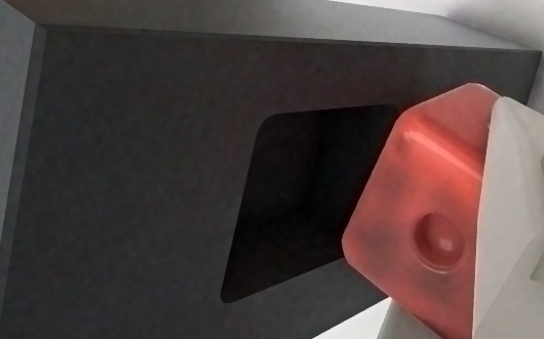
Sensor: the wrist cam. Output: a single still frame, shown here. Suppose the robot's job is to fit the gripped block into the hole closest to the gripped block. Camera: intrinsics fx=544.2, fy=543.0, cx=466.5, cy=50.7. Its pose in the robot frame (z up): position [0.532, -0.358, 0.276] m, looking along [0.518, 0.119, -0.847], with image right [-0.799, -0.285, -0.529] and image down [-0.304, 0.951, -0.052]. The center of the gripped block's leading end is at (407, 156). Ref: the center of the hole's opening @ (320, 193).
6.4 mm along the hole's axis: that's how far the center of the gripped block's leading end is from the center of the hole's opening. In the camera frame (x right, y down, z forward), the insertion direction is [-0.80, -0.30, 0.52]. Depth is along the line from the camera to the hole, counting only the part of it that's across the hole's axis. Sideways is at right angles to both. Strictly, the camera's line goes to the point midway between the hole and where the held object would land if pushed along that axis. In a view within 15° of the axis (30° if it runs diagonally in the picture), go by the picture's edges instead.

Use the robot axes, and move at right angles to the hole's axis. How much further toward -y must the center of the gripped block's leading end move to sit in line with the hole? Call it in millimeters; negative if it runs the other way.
-8.4

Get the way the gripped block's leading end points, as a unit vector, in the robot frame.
[0.96, -0.20, 0.21]

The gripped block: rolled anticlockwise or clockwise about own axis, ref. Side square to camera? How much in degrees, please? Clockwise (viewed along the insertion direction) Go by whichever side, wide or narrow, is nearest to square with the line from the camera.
Anticlockwise, 30.5 degrees

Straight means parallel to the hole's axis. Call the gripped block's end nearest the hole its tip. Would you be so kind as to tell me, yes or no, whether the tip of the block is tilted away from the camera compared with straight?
No

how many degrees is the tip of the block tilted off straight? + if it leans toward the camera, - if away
+16.5°

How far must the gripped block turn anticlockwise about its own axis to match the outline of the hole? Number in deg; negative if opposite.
-3.3

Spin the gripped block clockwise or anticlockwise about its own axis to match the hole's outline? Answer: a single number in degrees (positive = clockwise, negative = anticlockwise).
+3.3

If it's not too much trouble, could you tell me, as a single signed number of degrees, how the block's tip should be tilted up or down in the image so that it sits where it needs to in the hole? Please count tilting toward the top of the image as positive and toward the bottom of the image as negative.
-4.9°

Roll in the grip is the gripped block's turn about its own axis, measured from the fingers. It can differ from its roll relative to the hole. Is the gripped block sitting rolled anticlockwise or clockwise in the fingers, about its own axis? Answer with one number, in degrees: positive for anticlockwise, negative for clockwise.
+6.6

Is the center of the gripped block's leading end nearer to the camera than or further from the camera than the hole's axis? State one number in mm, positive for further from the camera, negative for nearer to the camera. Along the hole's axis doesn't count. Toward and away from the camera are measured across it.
+9.4

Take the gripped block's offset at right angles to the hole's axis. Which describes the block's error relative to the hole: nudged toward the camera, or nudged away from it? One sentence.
It's nudged away from the camera.

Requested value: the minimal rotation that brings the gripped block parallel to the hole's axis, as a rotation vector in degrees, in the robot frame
[0, 12, 12]
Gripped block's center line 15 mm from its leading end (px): (468, 199)
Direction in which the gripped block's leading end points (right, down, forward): [-0.82, -0.50, 0.29]
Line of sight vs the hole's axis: 52.2 degrees
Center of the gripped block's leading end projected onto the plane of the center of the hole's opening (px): (384, 144)
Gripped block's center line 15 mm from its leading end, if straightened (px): (466, 189)
